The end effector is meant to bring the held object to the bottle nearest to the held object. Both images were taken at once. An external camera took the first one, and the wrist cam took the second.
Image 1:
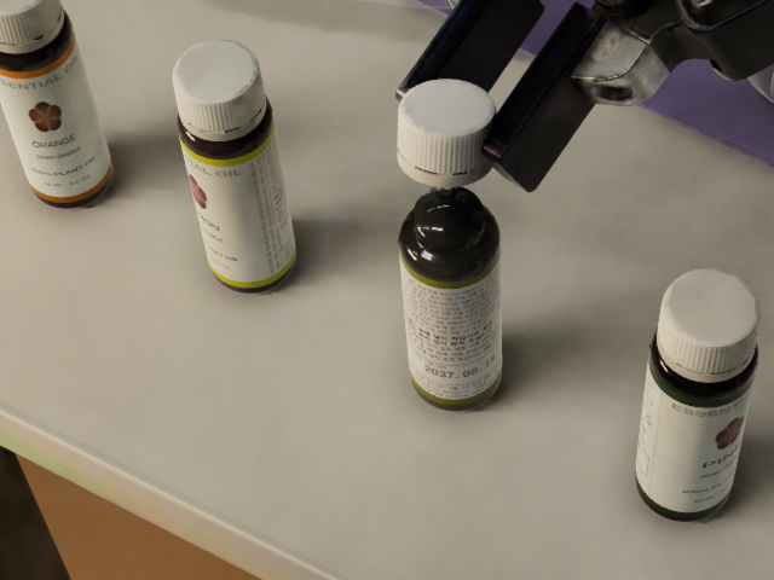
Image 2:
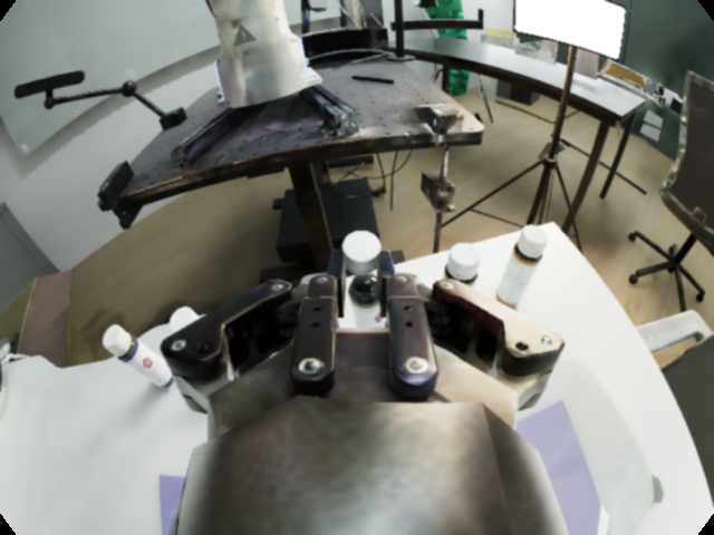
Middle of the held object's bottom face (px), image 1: (446, 156)
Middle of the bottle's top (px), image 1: (448, 212)
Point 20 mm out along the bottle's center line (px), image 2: (361, 260)
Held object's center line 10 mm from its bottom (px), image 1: (447, 120)
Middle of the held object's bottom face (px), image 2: (361, 258)
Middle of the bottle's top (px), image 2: (364, 281)
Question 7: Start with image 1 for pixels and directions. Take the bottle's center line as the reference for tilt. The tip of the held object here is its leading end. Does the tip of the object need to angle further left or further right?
Further right
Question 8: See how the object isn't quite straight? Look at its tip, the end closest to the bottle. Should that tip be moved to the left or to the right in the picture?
Right
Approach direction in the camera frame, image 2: [0.11, 0.65, 0.75]
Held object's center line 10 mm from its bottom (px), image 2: (361, 249)
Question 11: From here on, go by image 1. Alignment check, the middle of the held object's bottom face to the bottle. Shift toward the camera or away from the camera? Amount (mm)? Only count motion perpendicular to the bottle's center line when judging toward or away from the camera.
0.4 mm away
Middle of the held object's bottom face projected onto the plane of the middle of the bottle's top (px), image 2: (364, 281)
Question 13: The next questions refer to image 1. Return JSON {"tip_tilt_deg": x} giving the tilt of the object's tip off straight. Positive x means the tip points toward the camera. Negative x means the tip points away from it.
{"tip_tilt_deg": 12}
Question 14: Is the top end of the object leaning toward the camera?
No
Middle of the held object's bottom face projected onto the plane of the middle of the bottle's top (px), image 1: (448, 214)
